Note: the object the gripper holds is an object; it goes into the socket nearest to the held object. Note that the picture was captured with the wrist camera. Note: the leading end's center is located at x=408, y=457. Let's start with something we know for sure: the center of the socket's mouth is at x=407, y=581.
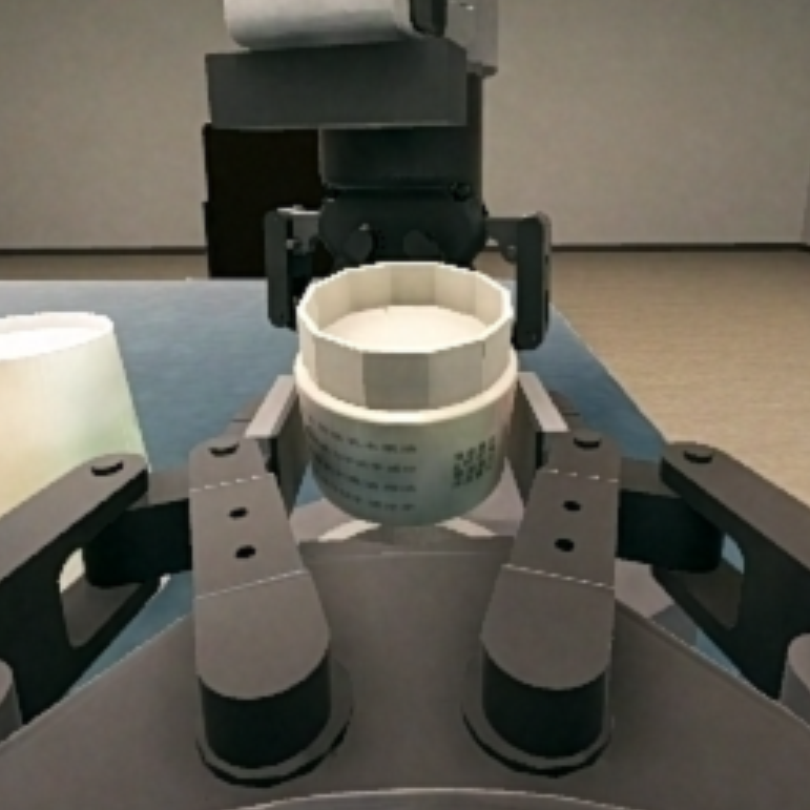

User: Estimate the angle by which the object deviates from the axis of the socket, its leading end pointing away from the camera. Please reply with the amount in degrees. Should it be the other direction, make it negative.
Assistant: 12
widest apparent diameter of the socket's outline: 202 px
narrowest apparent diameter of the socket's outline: 137 px
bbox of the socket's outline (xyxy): [305, 522, 507, 661]
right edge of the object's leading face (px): x=503, y=455
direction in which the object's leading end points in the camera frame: [0.00, 0.90, 0.43]
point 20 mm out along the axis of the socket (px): x=406, y=514
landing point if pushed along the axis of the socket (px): x=409, y=581
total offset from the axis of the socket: 0.0006 m
